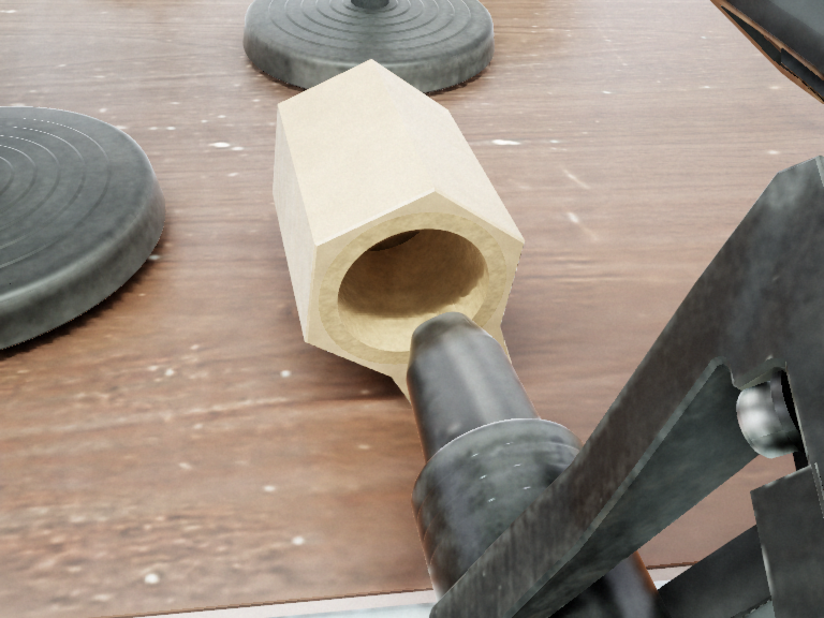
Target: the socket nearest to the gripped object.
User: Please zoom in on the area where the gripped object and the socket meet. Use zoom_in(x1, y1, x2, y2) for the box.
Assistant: zoom_in(240, 198, 660, 618)
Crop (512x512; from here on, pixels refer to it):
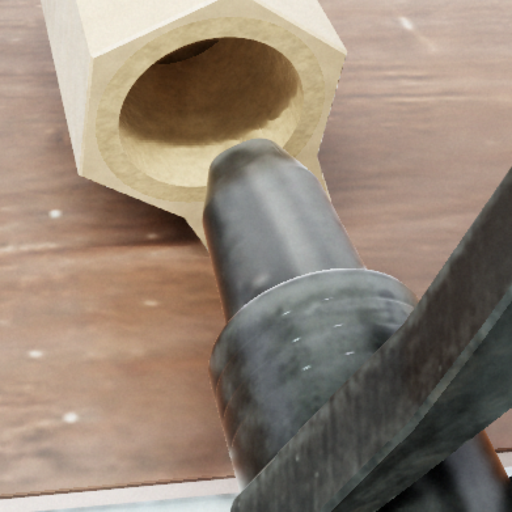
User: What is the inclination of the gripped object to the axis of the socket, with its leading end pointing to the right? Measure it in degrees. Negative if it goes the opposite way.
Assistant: 1
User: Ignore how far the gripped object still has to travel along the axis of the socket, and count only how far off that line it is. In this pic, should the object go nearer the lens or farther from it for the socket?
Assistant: Nearer
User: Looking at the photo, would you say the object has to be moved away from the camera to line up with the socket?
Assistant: No
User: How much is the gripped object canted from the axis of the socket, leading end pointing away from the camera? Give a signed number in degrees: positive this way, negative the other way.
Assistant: -1
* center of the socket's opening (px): (212, 116)
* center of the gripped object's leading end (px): (250, 173)
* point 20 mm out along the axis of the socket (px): (241, 191)
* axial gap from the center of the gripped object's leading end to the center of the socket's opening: 16.2 mm
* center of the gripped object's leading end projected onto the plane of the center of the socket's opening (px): (226, 113)
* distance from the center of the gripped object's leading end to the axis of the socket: 2.6 mm
